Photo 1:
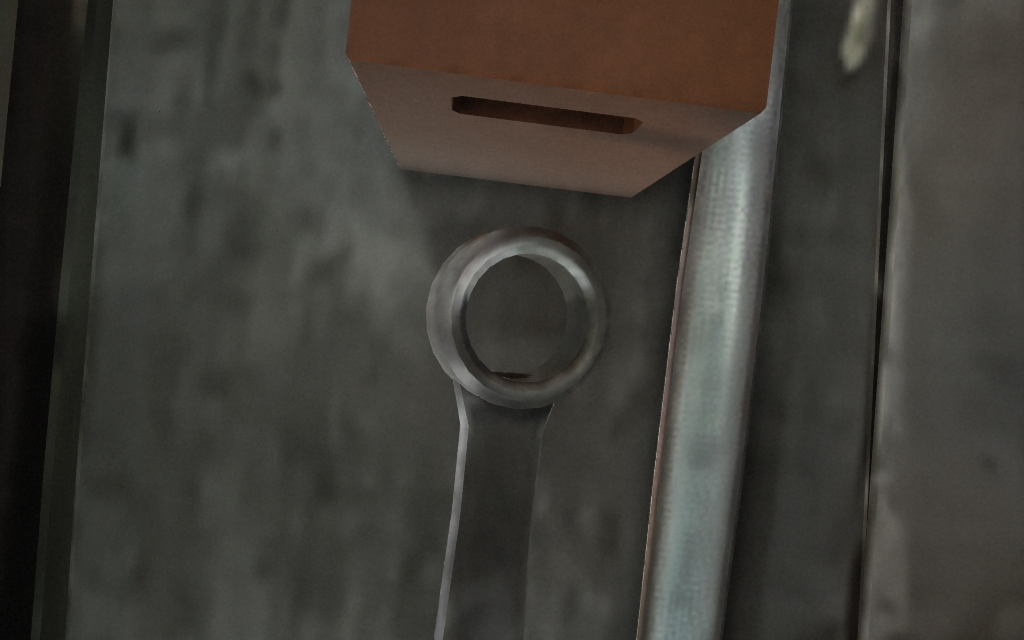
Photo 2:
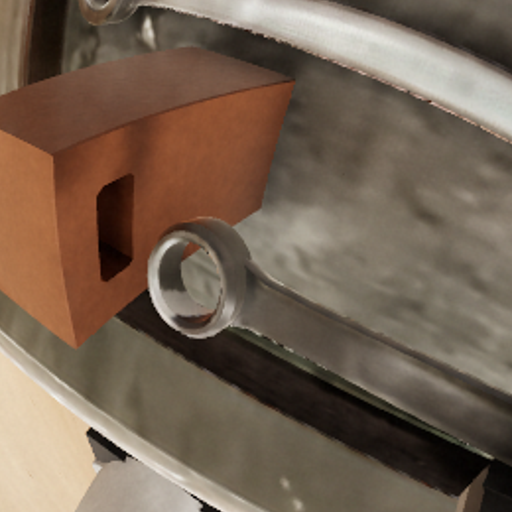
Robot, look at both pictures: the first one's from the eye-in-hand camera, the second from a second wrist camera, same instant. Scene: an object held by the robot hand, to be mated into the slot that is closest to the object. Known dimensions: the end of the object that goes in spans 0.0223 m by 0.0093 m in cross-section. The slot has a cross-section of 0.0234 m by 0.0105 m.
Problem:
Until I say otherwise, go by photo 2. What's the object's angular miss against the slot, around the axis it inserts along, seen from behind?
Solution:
15 degrees clockwise
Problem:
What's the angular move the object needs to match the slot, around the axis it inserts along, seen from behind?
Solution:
15 degrees counterclockwise
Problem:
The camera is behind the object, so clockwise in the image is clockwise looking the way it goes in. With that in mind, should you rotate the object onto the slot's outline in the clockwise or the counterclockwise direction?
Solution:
Rotate it in the counterclockwise direction.
